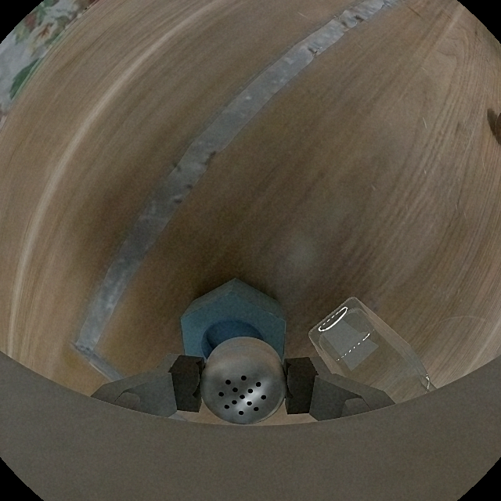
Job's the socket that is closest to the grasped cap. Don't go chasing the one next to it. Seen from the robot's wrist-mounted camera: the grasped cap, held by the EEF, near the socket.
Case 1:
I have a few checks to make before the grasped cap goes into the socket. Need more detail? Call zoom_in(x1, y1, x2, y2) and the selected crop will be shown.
zoom_in(190, 290, 350, 450)
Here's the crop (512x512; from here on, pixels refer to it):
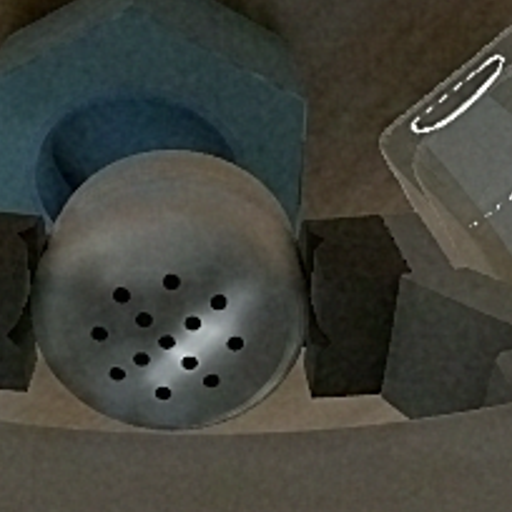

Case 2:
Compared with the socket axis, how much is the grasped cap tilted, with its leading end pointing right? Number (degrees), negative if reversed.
+1.5

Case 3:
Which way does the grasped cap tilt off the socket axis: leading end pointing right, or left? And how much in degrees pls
Right, 1.5°

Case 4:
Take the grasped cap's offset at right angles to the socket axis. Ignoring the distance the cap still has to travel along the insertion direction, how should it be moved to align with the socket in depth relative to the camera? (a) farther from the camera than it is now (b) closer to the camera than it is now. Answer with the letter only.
a

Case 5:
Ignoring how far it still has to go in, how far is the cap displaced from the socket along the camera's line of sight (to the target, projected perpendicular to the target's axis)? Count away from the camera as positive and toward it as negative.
-3.2 mm

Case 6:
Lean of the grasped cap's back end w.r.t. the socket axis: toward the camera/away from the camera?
Toward

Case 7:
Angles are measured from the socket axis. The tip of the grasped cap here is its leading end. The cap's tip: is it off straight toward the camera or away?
Away, by 16.1°.

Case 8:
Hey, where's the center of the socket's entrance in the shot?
(136, 185)

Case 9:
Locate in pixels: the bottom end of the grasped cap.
(173, 265)

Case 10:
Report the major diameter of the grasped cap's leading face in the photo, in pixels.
246 px

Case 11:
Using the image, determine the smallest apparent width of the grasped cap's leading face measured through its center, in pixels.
215 px

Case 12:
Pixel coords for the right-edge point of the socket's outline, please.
(238, 194)

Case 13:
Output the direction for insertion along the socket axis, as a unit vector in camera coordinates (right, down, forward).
[0.01, -0.12, 0.99]

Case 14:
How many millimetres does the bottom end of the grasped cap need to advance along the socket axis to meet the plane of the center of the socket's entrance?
24.7 mm

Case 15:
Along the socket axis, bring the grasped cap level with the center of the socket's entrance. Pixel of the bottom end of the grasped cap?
(178, 173)
